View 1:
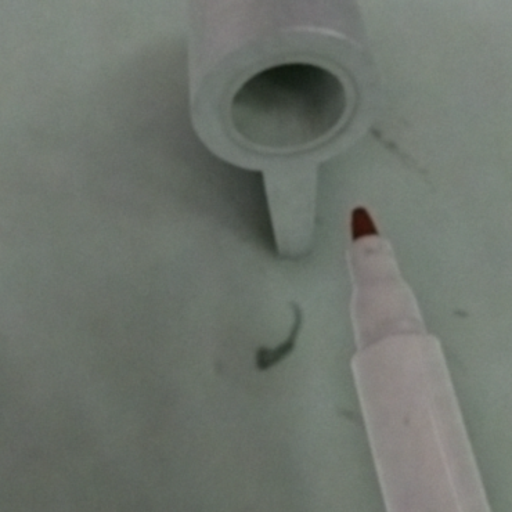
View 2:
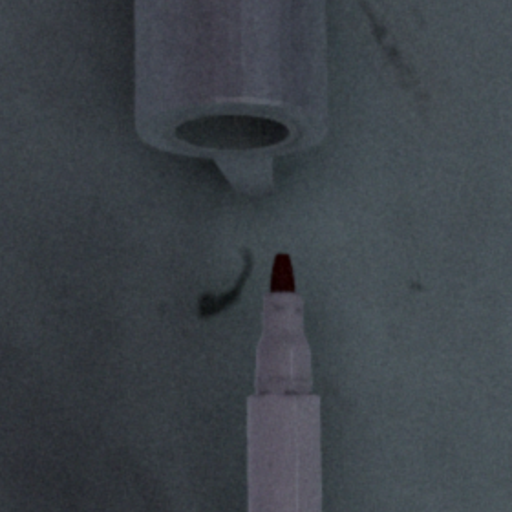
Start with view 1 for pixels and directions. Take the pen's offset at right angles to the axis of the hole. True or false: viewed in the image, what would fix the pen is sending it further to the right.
False

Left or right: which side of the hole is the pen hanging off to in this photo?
right

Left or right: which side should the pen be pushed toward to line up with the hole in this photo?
left

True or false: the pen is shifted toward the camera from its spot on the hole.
False
